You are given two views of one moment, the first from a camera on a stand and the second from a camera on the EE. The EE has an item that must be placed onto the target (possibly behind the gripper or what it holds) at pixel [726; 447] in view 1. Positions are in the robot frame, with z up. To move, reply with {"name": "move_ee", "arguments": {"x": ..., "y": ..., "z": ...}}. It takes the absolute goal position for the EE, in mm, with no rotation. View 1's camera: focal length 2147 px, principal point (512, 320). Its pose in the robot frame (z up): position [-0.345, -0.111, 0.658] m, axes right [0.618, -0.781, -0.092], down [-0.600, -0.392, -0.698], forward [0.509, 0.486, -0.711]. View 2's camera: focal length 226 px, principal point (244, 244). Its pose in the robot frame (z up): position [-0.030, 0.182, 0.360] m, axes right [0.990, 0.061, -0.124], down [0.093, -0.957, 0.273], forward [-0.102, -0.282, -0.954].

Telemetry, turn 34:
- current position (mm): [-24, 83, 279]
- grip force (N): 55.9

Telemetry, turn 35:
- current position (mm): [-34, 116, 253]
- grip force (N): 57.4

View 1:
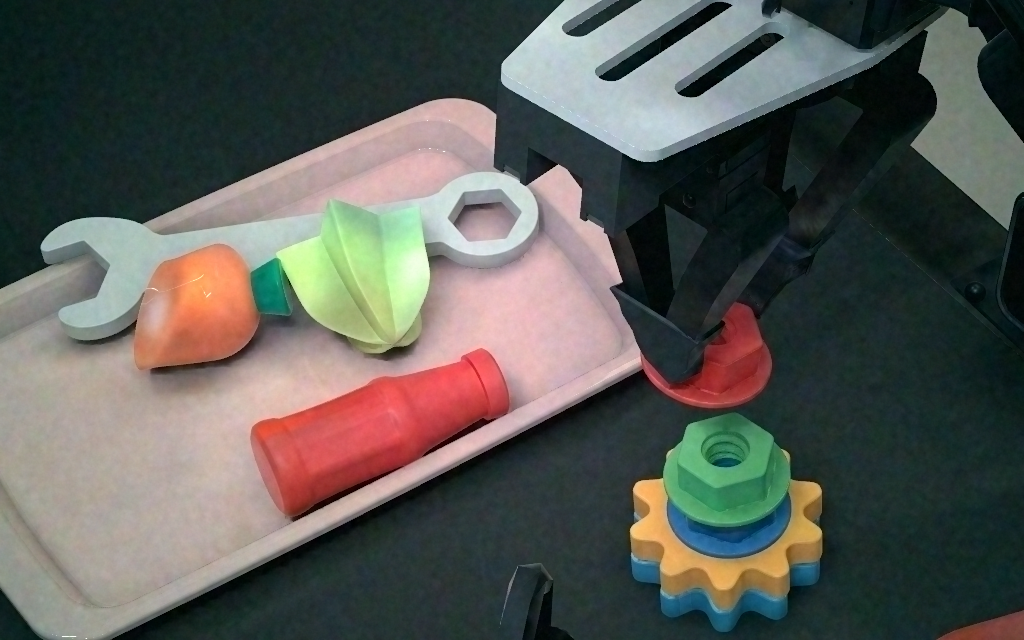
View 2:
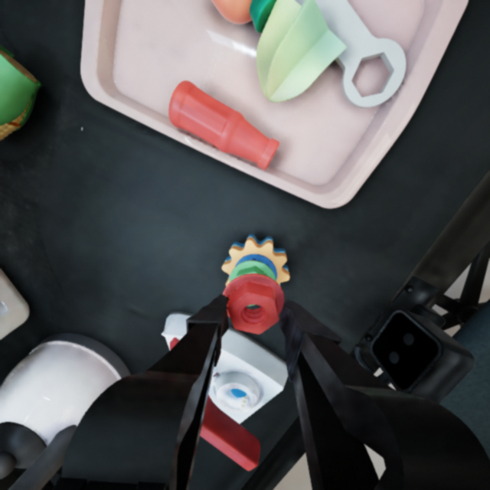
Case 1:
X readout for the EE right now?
-34
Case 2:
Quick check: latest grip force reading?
57.4 N
